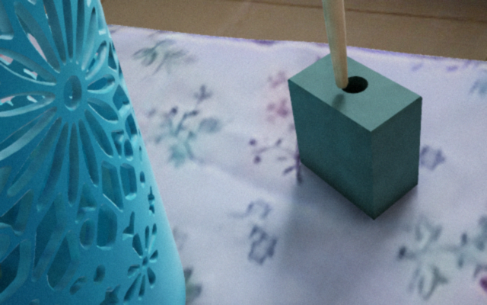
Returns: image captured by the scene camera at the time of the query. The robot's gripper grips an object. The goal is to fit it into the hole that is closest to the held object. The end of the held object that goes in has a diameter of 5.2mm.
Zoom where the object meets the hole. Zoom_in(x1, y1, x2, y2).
zoom_in(260, 0, 420, 160)
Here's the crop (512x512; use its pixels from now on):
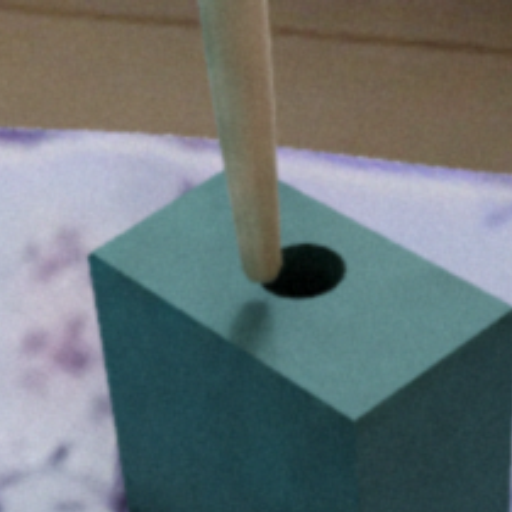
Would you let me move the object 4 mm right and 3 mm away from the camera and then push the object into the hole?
Not yet. Swing the object's back end 6.4 degrees toward the camera, pivoting on its leading end. Then make that move, and slide it straight in.
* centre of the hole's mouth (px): (301, 271)
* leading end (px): (262, 275)
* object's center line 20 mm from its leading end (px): (241, 82)
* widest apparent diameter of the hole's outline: 88 px
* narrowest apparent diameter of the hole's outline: 54 px
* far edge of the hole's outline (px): (299, 244)
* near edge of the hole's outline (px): (303, 298)
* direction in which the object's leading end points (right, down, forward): [0.20, 0.77, 0.60]
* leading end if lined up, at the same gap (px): (300, 253)
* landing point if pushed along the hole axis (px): (263, 292)
